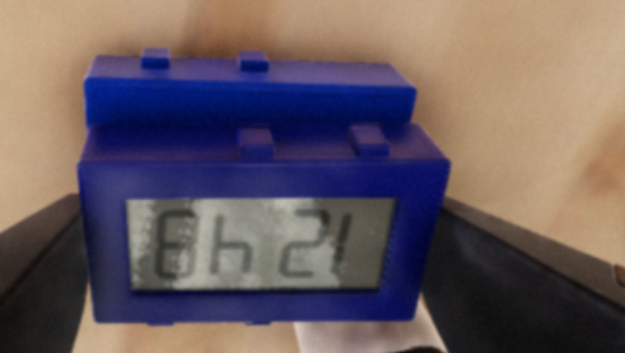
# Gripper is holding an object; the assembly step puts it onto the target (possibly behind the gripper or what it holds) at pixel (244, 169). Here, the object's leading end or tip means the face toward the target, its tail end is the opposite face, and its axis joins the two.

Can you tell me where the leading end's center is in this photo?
(250, 202)

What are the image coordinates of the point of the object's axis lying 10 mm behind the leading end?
(256, 233)

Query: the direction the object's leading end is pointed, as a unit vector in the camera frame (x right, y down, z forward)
[-0.01, -0.48, 0.88]

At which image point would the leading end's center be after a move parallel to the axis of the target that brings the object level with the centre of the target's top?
(249, 199)

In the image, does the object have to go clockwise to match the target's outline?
Yes.

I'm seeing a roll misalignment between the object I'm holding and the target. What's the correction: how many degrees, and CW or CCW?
2° CW

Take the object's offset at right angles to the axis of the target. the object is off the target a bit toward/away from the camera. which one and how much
away, 6.7 mm

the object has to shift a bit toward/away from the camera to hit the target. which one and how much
toward, 6.7 mm
